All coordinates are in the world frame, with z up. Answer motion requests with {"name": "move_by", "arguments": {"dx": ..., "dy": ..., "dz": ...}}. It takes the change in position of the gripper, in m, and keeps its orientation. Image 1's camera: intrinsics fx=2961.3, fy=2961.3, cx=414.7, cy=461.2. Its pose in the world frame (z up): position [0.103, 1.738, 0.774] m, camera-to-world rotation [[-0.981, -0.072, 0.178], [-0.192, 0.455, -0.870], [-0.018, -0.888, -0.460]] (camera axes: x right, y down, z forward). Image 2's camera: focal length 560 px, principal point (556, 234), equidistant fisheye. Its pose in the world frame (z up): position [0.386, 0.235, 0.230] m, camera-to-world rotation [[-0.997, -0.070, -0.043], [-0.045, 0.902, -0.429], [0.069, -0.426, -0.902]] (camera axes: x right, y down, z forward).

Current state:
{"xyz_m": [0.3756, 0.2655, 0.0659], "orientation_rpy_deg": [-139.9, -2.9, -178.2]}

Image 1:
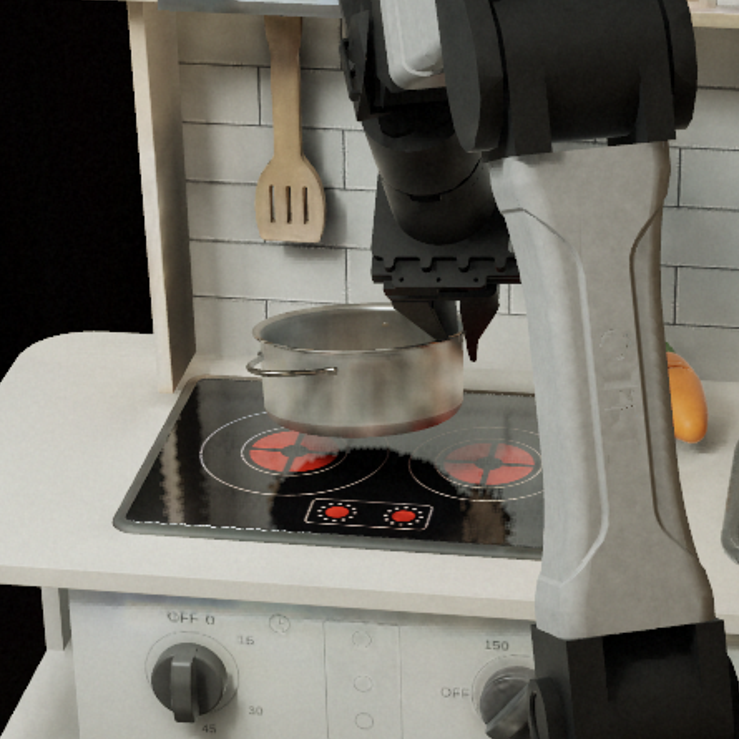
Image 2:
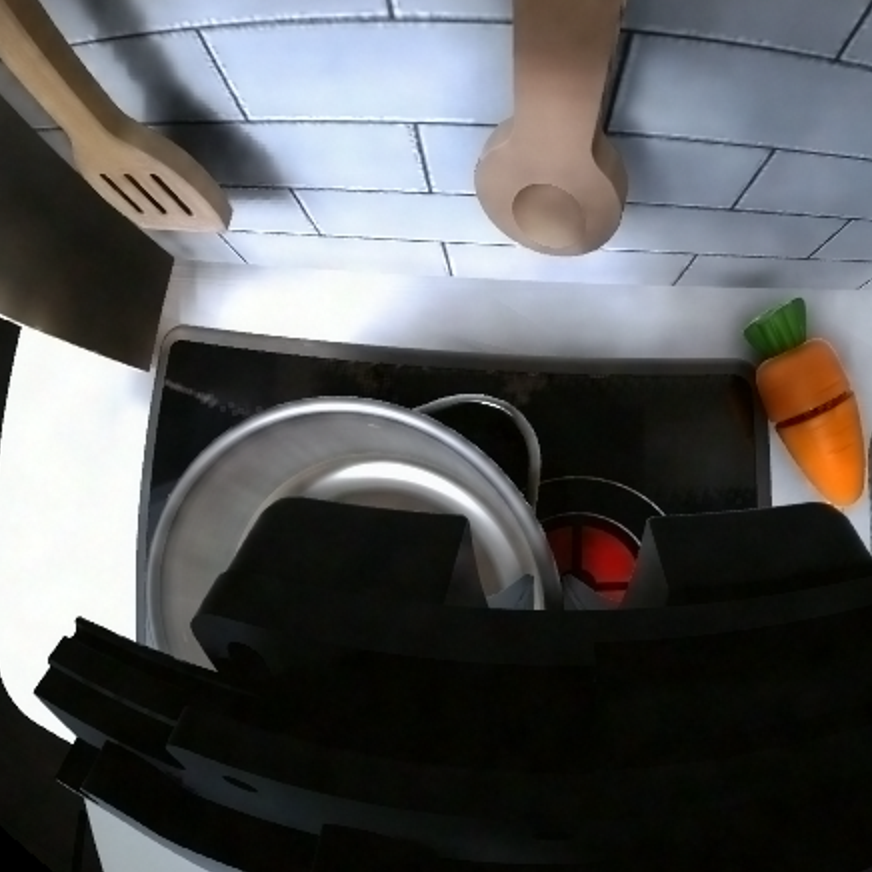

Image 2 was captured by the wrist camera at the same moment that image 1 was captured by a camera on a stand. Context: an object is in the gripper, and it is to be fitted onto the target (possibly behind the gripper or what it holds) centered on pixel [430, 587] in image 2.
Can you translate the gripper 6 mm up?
{"name": "move_by", "arguments": {"dx": 0.0000, "dy": 0.0000, "dz": 0.0060}}
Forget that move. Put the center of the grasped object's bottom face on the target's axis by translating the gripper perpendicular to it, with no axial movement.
{"name": "move_by", "arguments": {"dx": -0.0131, "dy": -0.0035, "dz": 0.0000}}
